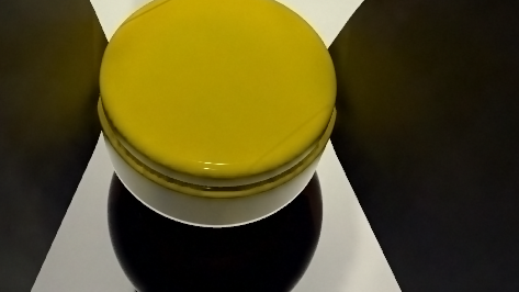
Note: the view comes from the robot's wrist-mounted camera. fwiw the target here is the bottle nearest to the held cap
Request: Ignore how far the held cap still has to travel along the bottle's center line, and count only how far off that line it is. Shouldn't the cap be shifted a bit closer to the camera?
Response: Yes
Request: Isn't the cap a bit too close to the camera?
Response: No
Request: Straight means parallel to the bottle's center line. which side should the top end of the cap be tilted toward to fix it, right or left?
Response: left
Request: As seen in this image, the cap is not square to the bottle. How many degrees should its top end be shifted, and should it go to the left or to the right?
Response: 3 degrees, to the left
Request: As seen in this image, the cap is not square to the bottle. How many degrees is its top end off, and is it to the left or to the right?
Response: 3 degrees, to the right
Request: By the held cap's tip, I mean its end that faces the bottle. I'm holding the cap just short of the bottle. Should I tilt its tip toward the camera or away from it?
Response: Away from the camera.
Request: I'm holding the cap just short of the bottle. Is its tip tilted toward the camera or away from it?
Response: Toward the camera.
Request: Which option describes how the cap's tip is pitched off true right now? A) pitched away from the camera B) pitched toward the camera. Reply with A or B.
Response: B
